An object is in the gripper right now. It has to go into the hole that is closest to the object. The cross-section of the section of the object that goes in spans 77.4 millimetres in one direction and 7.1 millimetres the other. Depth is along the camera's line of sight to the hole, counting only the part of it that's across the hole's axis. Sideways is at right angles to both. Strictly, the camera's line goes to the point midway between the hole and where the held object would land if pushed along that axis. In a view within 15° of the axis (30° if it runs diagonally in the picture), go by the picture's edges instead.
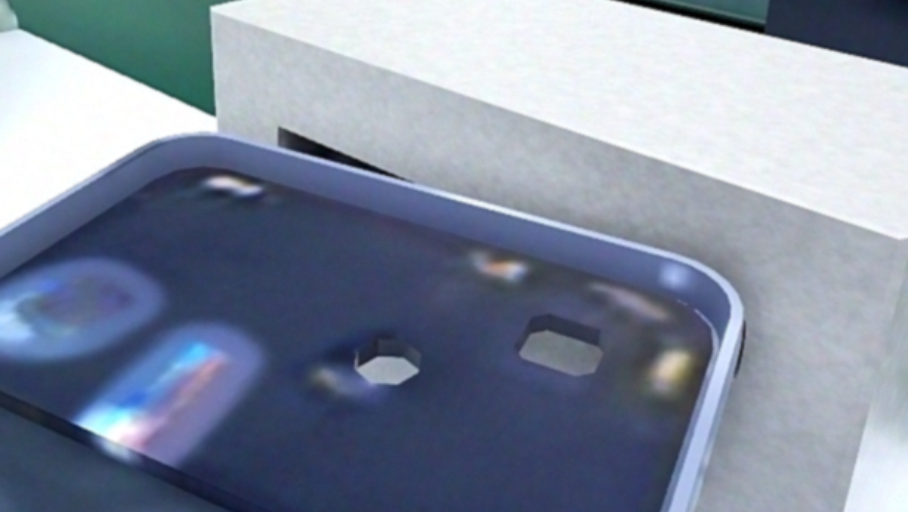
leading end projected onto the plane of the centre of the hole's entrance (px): (485, 183)
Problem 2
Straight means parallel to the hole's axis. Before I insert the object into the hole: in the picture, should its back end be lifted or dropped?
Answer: Lifted
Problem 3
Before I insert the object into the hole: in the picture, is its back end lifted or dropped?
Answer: Dropped
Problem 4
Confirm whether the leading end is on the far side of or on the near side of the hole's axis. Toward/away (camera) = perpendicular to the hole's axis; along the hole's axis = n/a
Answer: near side
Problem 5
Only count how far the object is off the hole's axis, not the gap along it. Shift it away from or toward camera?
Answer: Away
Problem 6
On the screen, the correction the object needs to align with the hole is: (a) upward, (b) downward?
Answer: (b) downward
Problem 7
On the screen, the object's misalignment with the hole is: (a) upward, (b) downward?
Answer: (a) upward
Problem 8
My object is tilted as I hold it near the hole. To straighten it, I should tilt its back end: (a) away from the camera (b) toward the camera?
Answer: a
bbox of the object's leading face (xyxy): [208, 126, 717, 313]
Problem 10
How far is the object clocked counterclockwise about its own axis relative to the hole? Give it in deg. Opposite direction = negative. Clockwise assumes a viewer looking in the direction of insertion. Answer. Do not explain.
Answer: -1
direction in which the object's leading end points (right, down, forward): [0.43, -0.37, 0.82]
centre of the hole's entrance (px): (468, 233)
